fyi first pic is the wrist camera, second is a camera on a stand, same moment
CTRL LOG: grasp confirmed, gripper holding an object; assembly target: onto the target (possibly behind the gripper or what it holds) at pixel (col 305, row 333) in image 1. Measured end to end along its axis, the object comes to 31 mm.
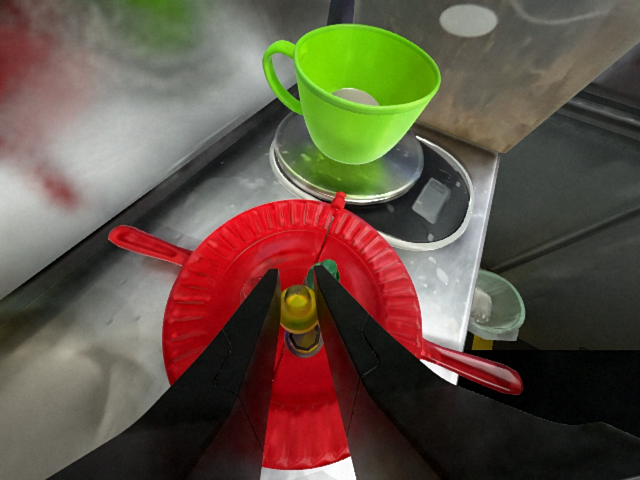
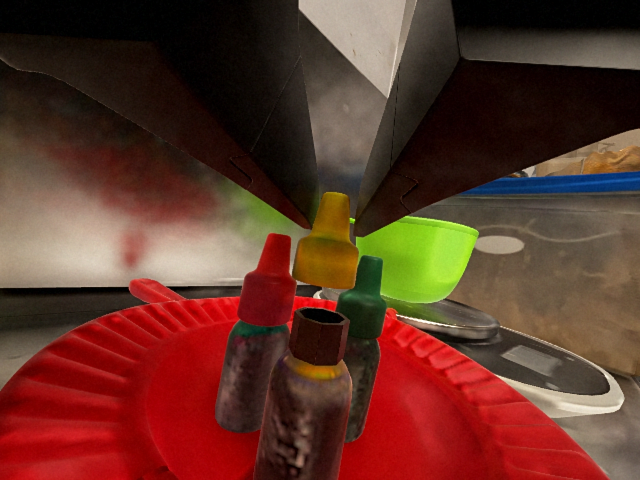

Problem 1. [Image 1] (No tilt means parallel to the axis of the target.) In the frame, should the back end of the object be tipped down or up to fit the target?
down
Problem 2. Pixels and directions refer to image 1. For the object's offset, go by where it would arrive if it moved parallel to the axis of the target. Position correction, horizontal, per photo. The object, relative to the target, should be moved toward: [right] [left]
Right
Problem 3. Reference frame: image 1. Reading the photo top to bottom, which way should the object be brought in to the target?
Toward the bottom
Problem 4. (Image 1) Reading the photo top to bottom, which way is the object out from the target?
Toward the top
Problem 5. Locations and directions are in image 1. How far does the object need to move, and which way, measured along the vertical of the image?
9.3 mm toward the bottom
